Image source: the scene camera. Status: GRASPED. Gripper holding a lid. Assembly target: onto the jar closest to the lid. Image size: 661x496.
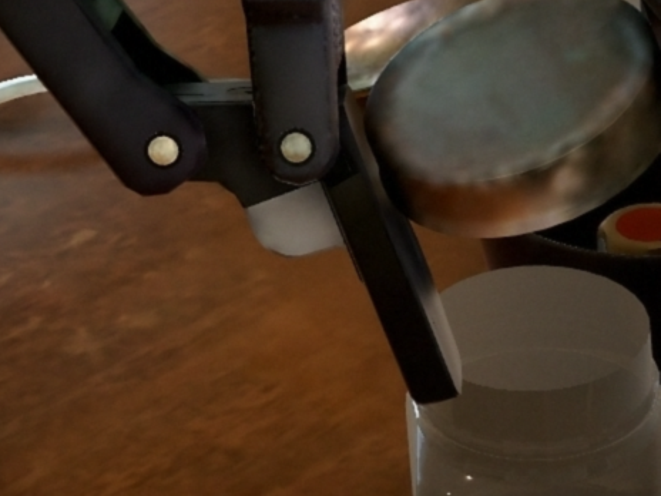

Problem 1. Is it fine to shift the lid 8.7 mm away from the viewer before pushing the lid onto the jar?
Not yet. Tilt the lid's top 14° to the right and 10° away from the viewer, pivoting on its bottom. Then make that move, and slide it straight on.

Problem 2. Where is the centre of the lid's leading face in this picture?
(527, 133)

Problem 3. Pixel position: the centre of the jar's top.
(532, 324)

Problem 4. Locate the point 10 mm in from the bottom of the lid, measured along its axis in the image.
(508, 82)

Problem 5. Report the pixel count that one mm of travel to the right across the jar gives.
6.4

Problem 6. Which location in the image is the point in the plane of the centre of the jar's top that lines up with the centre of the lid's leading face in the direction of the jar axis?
(539, 355)

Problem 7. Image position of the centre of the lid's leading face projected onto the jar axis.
(520, 106)
